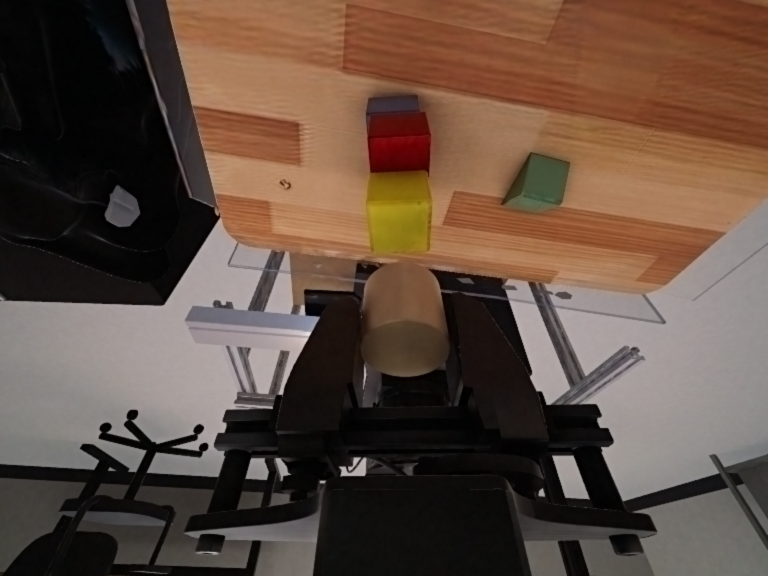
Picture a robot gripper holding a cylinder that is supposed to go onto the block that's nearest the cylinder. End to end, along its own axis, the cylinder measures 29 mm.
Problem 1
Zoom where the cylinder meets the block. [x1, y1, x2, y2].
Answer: [270, 150, 520, 400]
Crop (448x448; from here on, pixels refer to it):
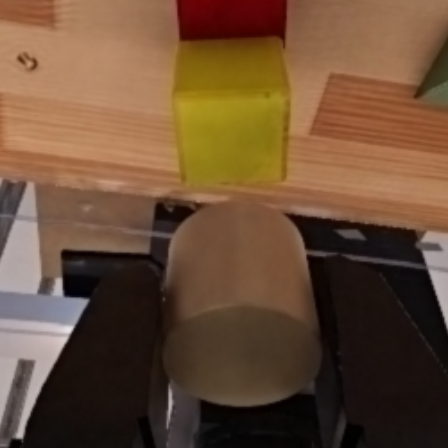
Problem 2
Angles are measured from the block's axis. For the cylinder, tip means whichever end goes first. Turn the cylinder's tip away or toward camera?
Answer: toward
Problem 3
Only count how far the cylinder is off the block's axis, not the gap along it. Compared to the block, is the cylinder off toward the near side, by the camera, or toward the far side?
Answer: Toward the far side, 2.5 mm.
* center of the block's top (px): [231, 144]
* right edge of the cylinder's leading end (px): [303, 251]
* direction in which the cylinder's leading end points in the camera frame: [0.01, -0.65, 0.76]
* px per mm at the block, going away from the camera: 3.2
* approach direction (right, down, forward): [0.02, -0.73, 0.69]
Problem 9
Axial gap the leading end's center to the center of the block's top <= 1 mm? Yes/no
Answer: no
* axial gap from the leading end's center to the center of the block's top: 36.1 mm
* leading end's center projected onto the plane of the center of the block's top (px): [233, 151]
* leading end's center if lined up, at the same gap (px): [233, 246]
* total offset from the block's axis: 2.6 mm
